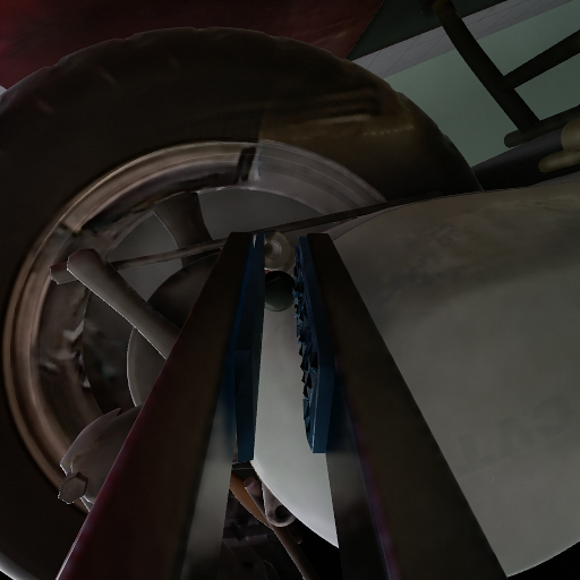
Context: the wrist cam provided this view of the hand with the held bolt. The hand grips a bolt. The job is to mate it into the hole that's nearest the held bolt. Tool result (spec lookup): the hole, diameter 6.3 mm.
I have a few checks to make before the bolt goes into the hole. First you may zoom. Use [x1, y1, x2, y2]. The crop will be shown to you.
[230, 200, 350, 320]
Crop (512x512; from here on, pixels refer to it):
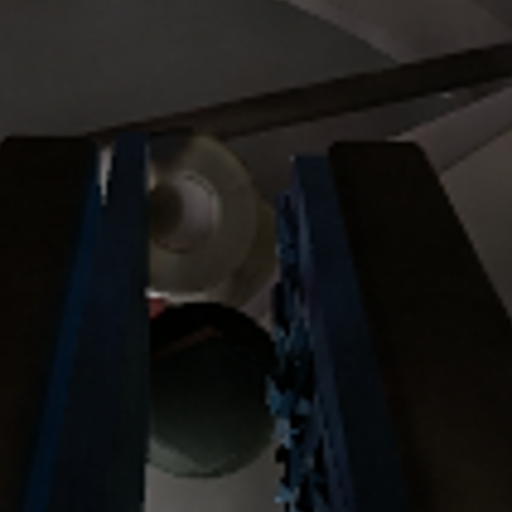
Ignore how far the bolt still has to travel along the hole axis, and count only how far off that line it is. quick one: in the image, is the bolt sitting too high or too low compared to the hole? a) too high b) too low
b
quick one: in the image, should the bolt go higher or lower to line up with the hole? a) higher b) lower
a
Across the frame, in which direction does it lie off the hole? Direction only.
left
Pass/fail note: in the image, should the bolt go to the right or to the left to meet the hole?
To the right
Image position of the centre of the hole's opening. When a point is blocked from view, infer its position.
(179,212)
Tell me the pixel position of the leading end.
(153,328)
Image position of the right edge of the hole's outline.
(215,212)
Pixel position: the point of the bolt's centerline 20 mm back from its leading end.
(177,360)
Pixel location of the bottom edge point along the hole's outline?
(180,248)
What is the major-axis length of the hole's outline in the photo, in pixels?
73
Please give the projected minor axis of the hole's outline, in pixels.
70
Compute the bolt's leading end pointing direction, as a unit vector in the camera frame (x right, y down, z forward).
[-0.16, -0.16, 0.97]
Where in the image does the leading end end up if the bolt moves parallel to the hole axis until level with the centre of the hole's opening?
(151,327)
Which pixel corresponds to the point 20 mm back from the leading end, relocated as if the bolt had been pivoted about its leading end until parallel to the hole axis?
(179,353)
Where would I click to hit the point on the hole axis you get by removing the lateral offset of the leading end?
(182,212)
